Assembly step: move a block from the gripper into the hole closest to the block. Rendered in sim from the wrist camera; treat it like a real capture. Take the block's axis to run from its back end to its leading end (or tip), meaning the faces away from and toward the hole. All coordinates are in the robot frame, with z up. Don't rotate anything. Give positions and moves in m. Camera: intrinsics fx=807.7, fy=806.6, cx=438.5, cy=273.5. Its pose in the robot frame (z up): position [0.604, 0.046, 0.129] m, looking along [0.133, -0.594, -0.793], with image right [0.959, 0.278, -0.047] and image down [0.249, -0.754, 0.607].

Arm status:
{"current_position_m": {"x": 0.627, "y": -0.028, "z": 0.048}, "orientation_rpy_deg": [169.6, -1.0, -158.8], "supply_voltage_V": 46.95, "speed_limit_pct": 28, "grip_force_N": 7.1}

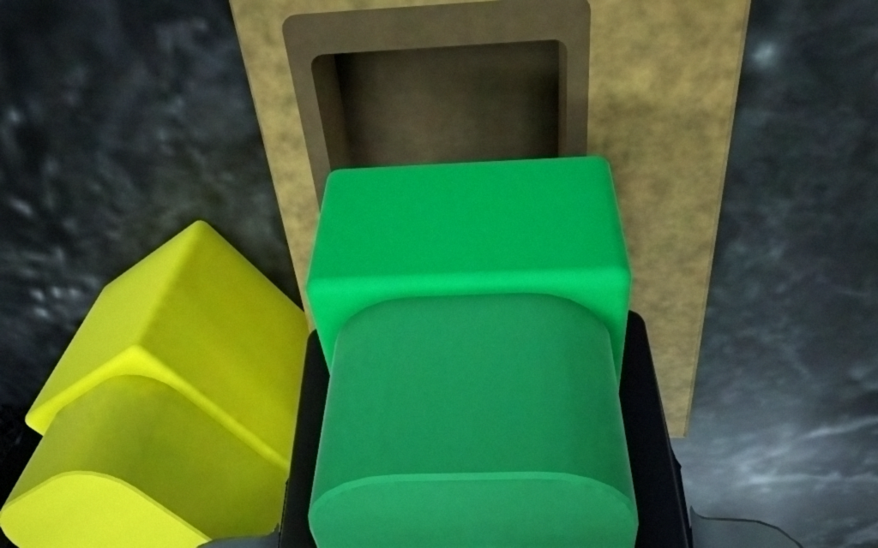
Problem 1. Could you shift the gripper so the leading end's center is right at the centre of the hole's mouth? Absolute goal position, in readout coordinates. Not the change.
{"x": 0.623, "y": -0.027, "z": 0.028}
